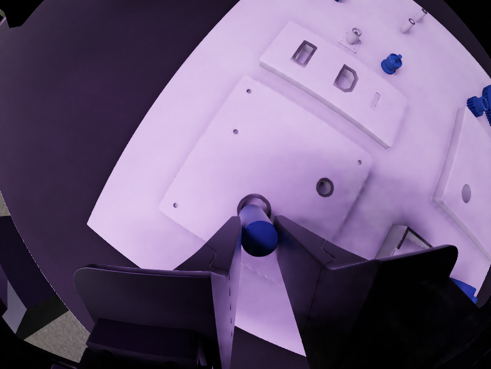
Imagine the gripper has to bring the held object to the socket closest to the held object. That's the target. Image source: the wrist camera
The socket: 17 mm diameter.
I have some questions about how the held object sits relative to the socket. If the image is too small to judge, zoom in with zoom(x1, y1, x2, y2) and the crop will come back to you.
zoom(190, 160, 290, 260)
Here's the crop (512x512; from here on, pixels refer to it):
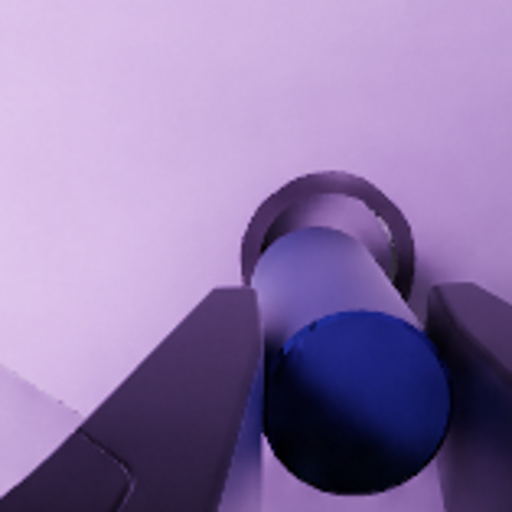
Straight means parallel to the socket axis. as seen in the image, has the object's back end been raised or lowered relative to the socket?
it's been lowered.
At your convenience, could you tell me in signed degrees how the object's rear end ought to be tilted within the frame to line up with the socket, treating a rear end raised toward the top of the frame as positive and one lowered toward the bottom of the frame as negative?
+5°
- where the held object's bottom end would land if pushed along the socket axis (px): (315, 289)
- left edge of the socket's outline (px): (258, 263)
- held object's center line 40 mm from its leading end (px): (348, 377)
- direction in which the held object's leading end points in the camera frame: [-0.05, -0.05, 1.00]
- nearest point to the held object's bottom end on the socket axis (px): (329, 264)
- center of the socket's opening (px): (328, 263)
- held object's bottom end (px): (316, 291)
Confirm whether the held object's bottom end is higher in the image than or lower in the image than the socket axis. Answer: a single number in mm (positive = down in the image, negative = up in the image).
3.3
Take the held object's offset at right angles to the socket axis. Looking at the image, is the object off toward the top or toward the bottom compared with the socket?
It's off toward the bottom of the image.
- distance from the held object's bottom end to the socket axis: 3.6 mm
